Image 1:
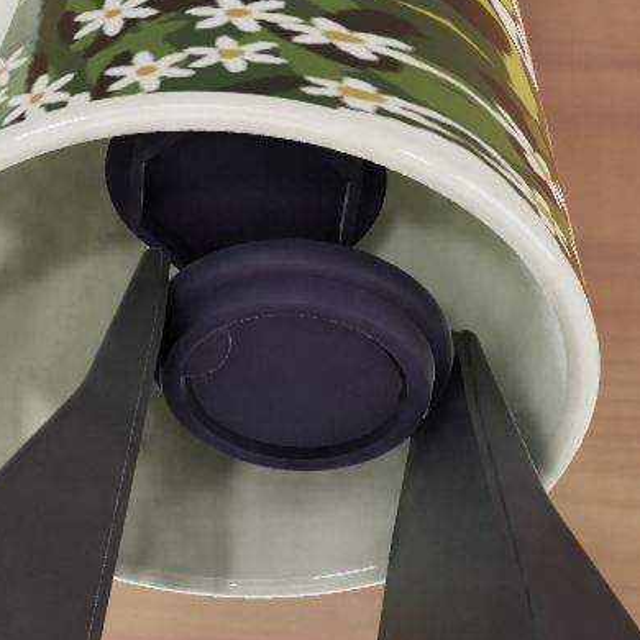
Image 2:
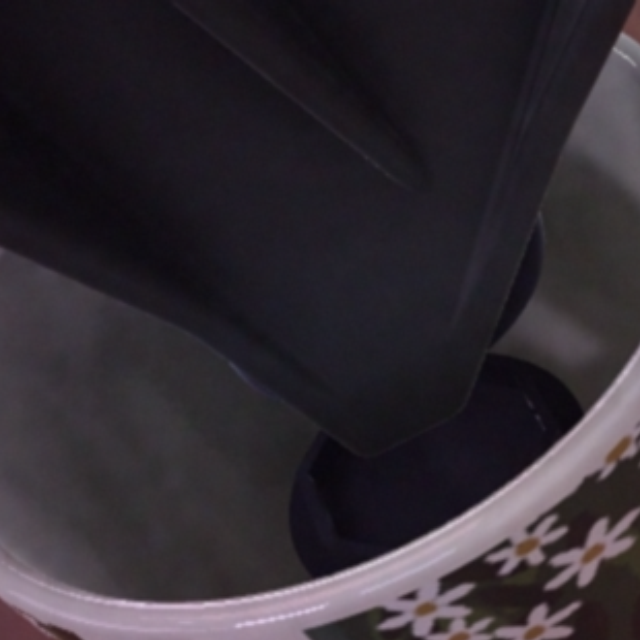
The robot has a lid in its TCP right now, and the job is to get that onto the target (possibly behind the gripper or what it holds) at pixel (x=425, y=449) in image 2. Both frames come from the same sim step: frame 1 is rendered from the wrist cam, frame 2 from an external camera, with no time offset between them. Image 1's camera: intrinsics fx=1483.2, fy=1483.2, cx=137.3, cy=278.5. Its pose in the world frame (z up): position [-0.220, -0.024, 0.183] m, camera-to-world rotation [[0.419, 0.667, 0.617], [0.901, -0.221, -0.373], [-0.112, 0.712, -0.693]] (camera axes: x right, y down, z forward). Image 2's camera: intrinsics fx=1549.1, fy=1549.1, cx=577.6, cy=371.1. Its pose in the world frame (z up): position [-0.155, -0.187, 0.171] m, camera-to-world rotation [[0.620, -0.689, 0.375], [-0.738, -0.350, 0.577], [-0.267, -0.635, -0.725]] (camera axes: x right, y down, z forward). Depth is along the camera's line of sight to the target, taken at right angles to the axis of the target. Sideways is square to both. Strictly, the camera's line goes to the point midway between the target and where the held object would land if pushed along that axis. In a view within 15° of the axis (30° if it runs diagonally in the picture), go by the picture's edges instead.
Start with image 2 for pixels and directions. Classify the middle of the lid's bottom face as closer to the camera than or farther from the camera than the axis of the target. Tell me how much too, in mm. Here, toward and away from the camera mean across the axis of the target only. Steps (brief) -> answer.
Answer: Image 2: leading end at (381, 276), target at (425, 449)
Image 1: leading end at (296, 345), target at (242, 206)
Let g be the gap along the axis, d the offset away from image 2's camera, and s the offset to the right in image 2
s ≈ 4.7 mm
In image 2 it looks 18.1 mm out along the axis: 0.69 g + 0.73 d - 0.01 s = 18.1
In image 1 it looks 7.9 mm across the axis (right is positive): 1.0 d + 0.02 s = 7.9
Solving: g = 18.0 mm, d = 7.8 mm
Answer: farther, 7.8 mm
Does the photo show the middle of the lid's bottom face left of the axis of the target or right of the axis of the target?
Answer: right
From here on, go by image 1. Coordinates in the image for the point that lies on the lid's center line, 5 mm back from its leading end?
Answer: (294, 378)
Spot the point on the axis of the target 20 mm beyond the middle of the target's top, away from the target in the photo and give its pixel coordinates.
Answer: (231, 324)
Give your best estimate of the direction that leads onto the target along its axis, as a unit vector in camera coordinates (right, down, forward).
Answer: [0.11, -0.71, 0.69]
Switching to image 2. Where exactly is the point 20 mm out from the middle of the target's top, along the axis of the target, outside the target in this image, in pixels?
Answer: (358, 330)
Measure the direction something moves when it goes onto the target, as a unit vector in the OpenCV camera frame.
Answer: [0.27, 0.63, 0.73]
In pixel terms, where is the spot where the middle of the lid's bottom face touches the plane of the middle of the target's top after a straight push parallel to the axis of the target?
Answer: (438, 385)
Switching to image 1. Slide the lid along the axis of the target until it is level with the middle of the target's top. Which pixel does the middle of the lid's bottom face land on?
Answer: (302, 238)
